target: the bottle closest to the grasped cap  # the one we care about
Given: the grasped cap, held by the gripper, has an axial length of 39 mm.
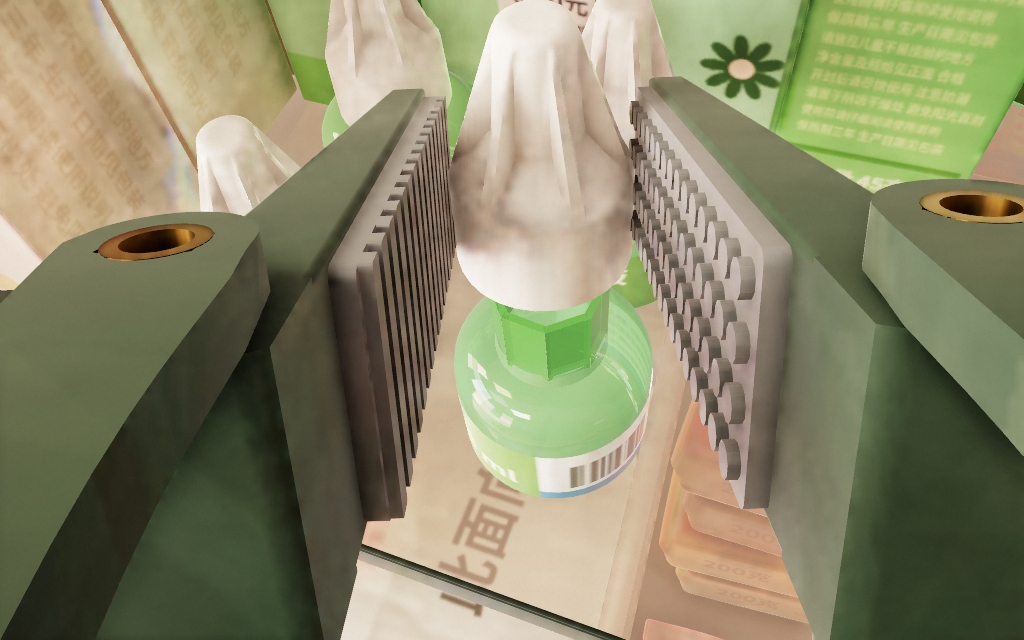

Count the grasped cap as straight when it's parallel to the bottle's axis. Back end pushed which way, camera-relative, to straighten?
Toward the camera.
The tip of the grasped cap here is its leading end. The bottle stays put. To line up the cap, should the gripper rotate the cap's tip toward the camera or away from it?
Rotate the tip 5° away from the camera.
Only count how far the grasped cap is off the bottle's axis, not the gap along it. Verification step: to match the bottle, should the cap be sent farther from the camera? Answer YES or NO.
YES
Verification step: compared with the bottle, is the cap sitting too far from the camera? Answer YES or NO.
NO
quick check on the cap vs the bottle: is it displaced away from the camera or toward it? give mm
toward the camera, 5.4 mm
